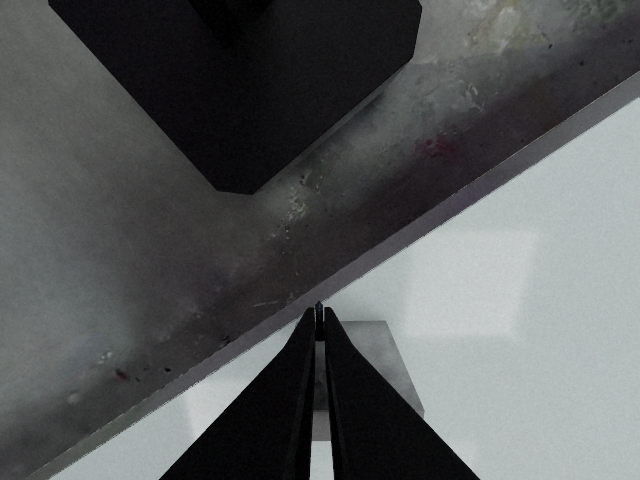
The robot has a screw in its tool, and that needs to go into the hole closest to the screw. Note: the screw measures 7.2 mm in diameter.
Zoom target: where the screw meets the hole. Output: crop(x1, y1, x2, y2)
crop(260, 260, 390, 390)
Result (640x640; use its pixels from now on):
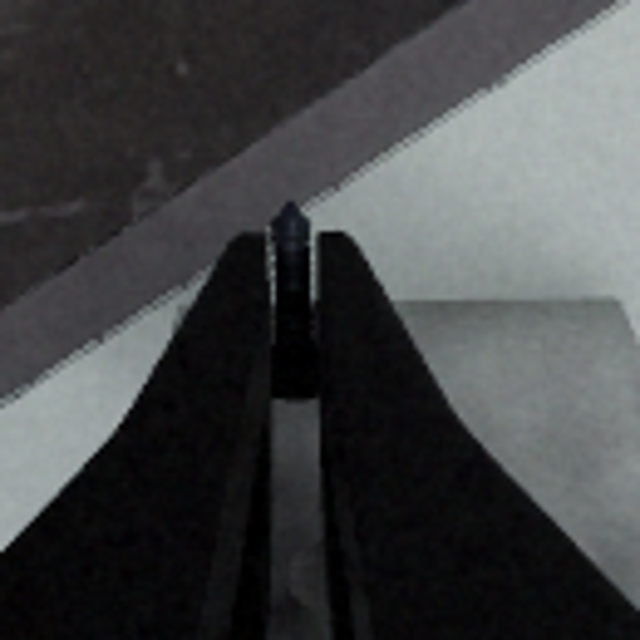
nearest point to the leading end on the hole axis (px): (328, 399)
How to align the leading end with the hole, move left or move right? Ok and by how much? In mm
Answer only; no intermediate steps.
right, 2.9 mm
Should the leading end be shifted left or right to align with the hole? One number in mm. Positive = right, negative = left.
2.9
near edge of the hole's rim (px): (332, 613)
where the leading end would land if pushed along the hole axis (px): (299, 544)
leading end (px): (295, 372)
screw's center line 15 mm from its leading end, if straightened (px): (292, 229)
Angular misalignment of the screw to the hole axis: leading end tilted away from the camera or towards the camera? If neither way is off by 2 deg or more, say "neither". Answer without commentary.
away
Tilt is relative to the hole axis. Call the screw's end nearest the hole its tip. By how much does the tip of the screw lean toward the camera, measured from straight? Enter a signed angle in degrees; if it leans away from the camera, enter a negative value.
-4.3°
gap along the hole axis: 19.7 mm
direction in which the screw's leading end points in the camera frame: [0.02, 0.93, 0.36]
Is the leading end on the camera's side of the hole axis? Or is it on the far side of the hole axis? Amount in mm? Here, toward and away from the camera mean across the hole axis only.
far side, 3.6 mm
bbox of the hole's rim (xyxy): [286, 540, 374, 612]
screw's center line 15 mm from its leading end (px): (291, 236)
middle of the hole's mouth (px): (330, 575)
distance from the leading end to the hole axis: 4.7 mm
